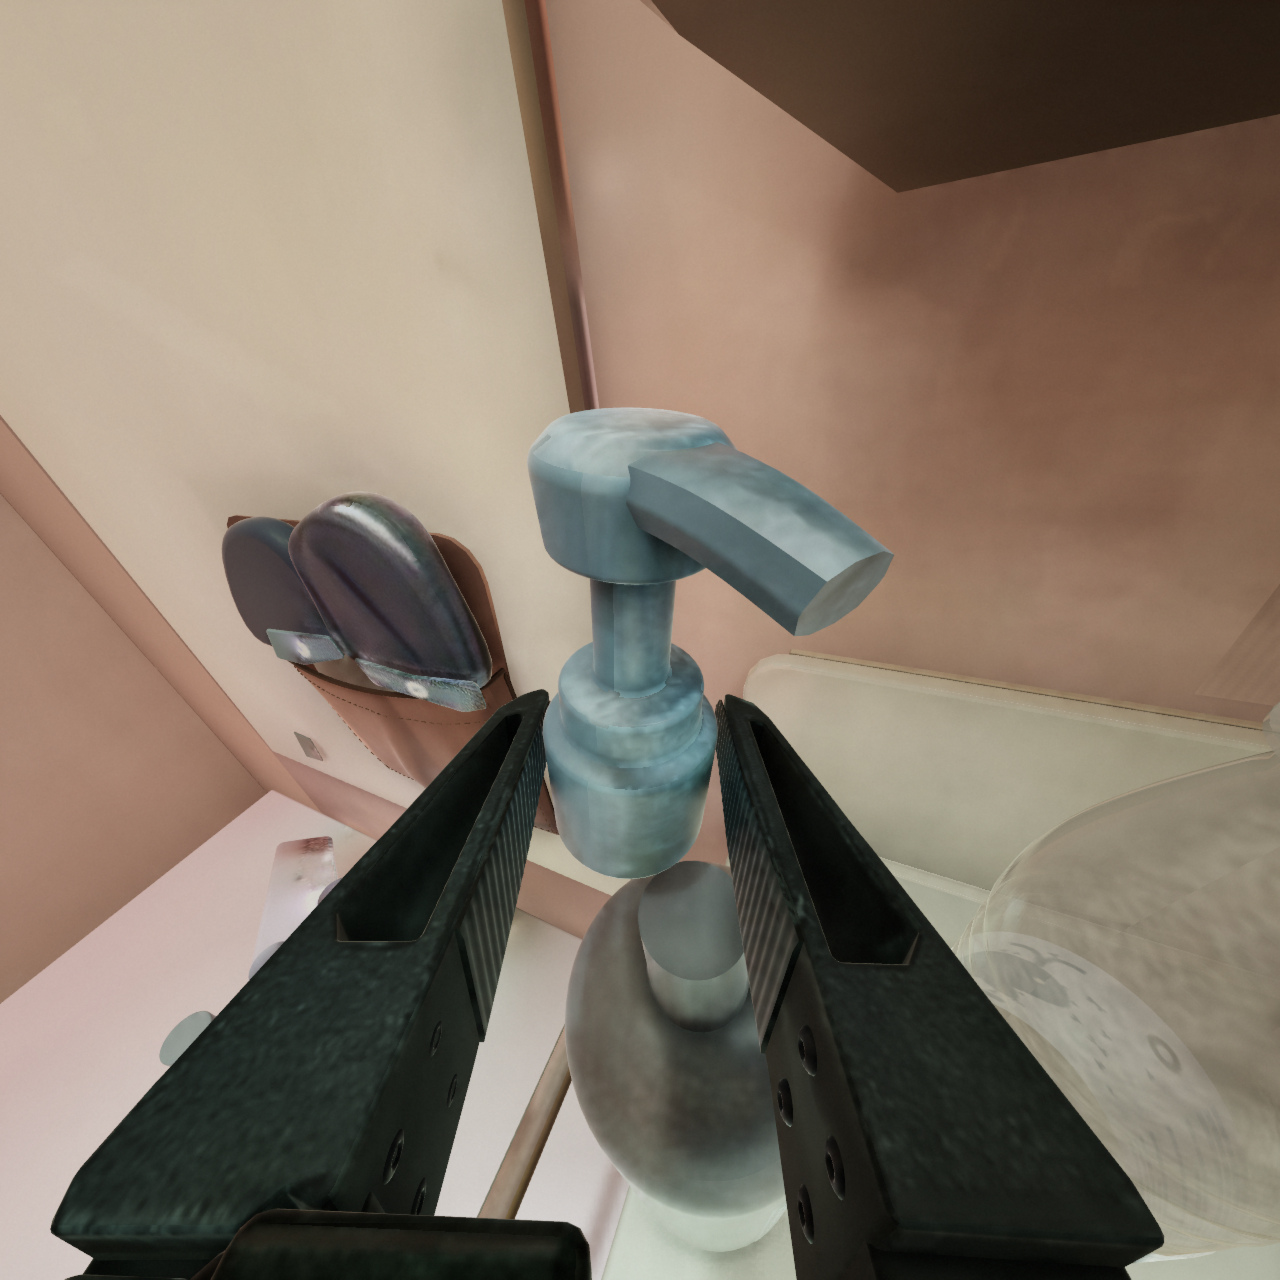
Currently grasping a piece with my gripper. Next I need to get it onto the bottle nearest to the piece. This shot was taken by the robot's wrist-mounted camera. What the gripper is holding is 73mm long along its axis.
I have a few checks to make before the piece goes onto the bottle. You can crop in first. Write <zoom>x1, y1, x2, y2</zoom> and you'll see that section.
<zoom>330, 410, 1120, 1200</zoom>
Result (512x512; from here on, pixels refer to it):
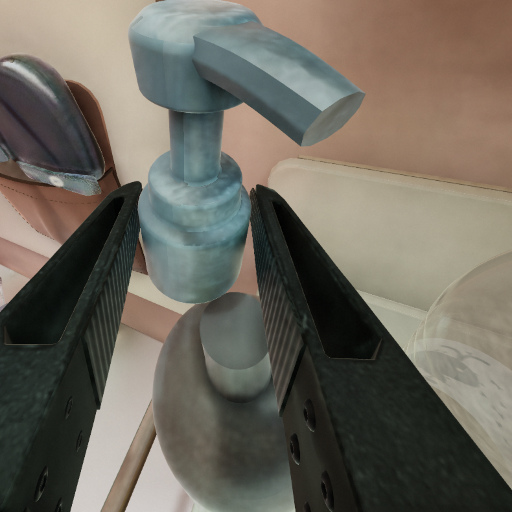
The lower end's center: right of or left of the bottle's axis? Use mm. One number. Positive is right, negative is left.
-10.3
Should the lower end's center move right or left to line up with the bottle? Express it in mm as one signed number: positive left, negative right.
-10.3
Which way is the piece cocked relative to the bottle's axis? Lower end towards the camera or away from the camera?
Away
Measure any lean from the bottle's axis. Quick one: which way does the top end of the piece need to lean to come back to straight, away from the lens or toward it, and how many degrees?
Away from the lens, 3°
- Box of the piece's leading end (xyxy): [146, 220, 241, 305]
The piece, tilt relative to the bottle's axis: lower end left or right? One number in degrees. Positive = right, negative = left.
-7
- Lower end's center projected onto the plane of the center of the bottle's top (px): (201, 297)
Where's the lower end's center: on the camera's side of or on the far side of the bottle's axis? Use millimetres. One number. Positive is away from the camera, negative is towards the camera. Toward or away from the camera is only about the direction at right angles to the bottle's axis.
11.4
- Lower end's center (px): (193, 257)
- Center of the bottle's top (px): (235, 327)
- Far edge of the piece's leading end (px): (191, 220)
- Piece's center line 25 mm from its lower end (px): (194, 201)
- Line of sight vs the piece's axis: 33 deg
